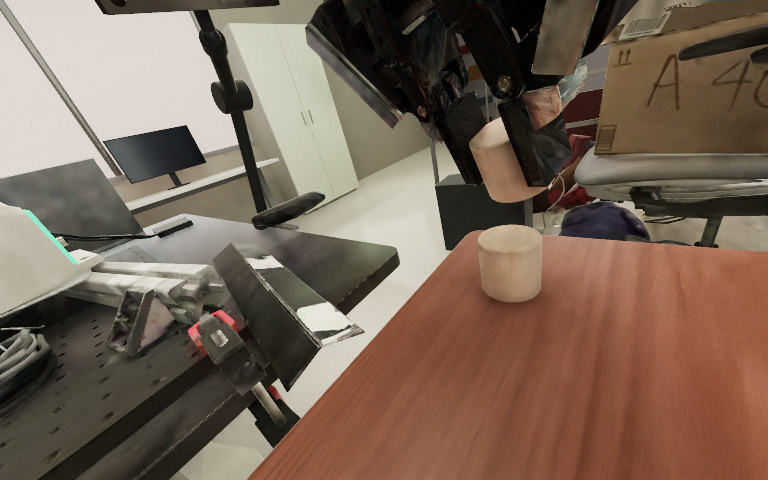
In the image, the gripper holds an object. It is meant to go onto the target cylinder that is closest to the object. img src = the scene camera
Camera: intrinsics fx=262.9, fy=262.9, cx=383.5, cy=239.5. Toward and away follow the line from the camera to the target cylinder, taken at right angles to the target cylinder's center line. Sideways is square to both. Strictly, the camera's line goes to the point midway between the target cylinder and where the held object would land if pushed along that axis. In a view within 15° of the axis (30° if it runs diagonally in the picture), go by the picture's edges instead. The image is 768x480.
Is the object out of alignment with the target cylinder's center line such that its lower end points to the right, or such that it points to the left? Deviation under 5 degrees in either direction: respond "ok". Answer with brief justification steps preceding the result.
Lower end at [520, 183]
20 mm back along its center line: [507, 147]
If it were straight, that would be at [519, 140]
The difference has a component of 11.9 px to the left
At about 2.55 px/mm, that's 11.9 / 2.55 = 4.7 mm
Its rear end leans asin(4.7 / 20) = 14° that way, so its lower end points to the right
So: right
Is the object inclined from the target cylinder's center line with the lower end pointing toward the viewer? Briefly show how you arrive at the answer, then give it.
If it were straight, the object would be seen about 72° from end-on
It's seen about 58° from end-on
Its rear end leans 72 - 58 = 14° toward the viewer, so its lower end points away from the viewer
So: no
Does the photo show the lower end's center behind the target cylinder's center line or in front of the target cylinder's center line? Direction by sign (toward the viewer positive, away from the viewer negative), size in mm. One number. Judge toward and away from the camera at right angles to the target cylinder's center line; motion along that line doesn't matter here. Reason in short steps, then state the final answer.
Lower end at [520, 183], target cylinder at [508, 237]
Gap along the axis ≈ 23.3 mm
Pushed straight on, it lands at [522, 226]
Its miss has a component of 9.5 px away from the viewer
Scale that way ≈ 0.92 px/mm
Offset = 9.5 / 0.92 = 10.3 mm
So: -10.3
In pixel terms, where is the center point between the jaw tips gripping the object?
[513, 173]
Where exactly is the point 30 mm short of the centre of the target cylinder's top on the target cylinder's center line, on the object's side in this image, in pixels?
[504, 178]
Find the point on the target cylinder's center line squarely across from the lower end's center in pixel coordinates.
[505, 192]
